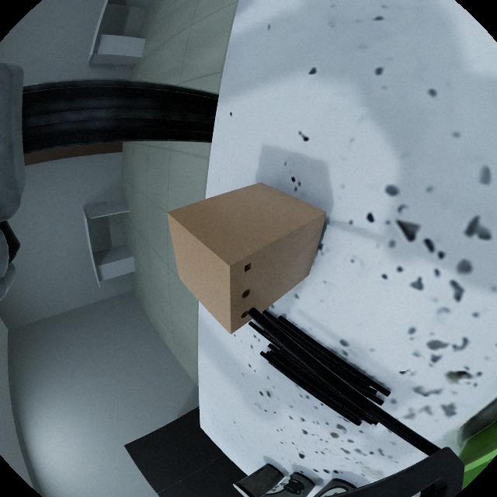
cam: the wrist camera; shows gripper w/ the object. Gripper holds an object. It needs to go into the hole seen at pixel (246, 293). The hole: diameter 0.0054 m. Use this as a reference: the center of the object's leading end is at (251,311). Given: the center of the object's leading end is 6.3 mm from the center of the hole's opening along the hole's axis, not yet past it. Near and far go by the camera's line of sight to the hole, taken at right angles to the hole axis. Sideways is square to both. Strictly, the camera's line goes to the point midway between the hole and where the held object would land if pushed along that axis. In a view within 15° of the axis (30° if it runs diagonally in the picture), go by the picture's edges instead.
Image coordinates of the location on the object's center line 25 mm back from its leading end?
(287,342)
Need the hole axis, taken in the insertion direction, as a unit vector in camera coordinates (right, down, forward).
[-0.68, -0.48, 0.56]
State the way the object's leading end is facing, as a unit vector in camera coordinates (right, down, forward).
[-0.62, -0.40, 0.68]
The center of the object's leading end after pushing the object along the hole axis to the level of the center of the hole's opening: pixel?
(243,303)
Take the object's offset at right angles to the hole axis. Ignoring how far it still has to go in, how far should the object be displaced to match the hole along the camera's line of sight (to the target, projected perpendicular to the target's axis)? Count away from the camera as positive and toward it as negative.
-4.9 mm
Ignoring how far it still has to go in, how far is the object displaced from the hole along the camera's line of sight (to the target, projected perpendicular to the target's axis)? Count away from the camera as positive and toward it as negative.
+4.9 mm
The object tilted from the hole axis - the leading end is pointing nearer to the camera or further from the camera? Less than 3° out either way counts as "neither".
Further
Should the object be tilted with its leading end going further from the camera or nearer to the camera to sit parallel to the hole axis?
Nearer
